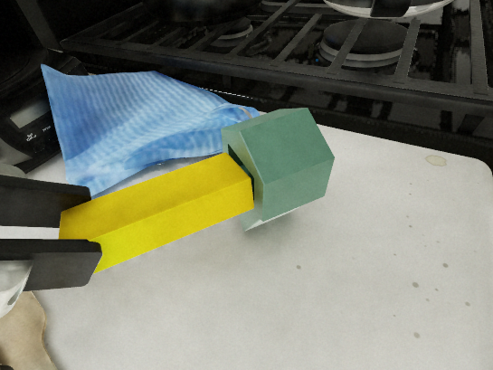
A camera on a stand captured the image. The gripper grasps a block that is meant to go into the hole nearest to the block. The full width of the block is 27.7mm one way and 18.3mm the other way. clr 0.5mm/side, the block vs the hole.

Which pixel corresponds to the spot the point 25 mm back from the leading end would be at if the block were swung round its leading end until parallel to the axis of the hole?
x=192, y=196

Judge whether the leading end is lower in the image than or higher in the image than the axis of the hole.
lower

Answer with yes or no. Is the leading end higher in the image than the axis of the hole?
no

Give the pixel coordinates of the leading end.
x=240, y=178

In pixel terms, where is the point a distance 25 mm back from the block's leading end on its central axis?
x=192, y=196

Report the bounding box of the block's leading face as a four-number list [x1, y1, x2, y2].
[226, 151, 255, 208]

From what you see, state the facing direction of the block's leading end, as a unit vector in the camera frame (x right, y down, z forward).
[0.92, -0.34, 0.20]

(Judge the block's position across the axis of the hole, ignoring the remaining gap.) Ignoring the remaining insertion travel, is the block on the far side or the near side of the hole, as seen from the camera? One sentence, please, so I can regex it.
It is on the near side.

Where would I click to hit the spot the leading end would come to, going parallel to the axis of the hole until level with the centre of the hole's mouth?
x=244, y=177

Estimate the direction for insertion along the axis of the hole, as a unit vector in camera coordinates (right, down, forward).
[0.92, -0.34, 0.20]

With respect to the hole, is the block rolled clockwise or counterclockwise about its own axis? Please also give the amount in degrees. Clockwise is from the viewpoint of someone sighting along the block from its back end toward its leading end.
10.8° counterclockwise

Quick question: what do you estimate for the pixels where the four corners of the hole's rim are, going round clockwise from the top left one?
x=227, y=142, x=254, y=178, x=254, y=205, x=229, y=169

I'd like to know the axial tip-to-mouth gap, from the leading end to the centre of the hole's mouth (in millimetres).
2.3

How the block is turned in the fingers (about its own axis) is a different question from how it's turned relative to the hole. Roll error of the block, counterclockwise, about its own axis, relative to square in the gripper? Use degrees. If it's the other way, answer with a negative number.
11.5

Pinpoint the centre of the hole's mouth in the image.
x=240, y=173
